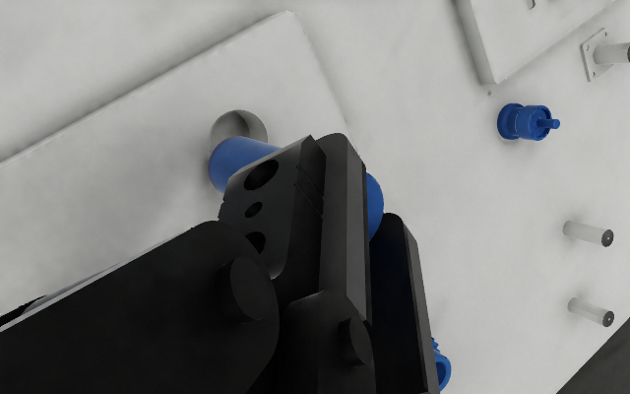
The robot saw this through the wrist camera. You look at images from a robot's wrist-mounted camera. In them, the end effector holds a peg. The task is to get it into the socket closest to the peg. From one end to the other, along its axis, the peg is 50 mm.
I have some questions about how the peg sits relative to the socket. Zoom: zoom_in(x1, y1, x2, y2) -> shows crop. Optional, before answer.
zoom_in(130, 40, 330, 240)
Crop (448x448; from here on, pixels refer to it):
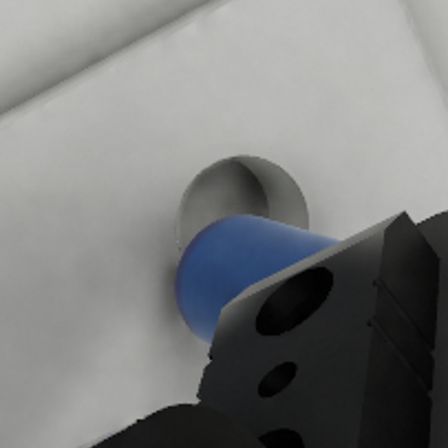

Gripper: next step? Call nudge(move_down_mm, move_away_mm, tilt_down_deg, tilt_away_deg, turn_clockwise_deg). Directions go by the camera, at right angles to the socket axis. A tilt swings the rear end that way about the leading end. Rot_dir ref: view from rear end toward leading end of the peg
nudge(-6.6, 1.1, -1, -6, 0)
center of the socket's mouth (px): (244,226)
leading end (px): (238,282)
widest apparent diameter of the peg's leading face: 137 px
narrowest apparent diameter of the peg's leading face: 124 px
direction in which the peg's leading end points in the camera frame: [-0.54, -0.22, 0.81]
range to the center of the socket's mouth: 14.3 cm
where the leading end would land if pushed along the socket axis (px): (220,275)
